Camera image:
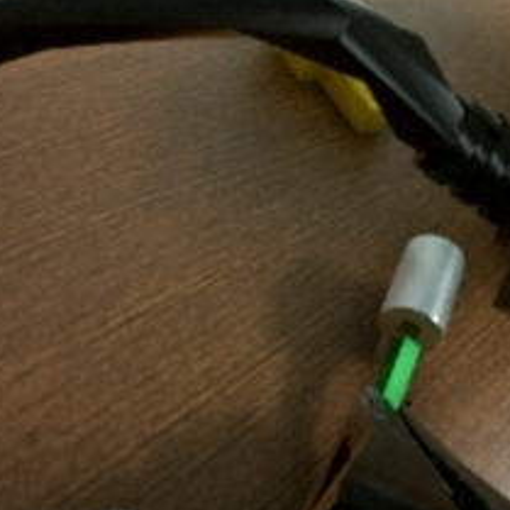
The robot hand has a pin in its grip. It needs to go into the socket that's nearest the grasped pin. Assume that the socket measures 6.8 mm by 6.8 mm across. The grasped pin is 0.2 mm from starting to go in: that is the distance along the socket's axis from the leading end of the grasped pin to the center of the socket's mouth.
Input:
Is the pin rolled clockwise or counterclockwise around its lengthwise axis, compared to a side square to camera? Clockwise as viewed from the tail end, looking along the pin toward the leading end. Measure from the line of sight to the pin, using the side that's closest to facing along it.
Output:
clockwise

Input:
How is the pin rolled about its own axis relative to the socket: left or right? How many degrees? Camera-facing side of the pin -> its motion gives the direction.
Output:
Hard to tell from this view: probably between 12° left and 29° right. I'd look again from closer, or from another side.

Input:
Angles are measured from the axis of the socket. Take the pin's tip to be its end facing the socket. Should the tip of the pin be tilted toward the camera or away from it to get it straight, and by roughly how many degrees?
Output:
Away from the camera, 5°

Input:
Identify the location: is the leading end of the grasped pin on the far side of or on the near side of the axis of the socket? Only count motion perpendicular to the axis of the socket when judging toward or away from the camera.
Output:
far side

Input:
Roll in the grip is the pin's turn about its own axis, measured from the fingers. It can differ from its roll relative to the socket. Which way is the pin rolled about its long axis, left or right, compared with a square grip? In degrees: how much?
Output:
Hard to tell from this view: somewhere between 18° left and 24° right. I'd look again from closer, or from another side.

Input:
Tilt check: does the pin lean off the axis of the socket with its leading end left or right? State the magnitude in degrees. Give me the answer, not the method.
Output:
2° right

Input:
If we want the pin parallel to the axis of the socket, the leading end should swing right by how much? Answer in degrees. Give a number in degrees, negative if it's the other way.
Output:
-2

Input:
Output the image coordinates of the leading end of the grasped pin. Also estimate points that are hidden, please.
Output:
(408, 338)

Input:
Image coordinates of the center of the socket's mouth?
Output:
(410, 330)

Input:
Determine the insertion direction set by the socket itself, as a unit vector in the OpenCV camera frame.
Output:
[0.25, -0.69, 0.68]

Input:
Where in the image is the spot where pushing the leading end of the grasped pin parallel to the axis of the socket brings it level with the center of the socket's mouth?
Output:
(408, 337)

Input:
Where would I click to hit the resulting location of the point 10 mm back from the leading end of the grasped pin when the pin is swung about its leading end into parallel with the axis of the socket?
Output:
(398, 366)
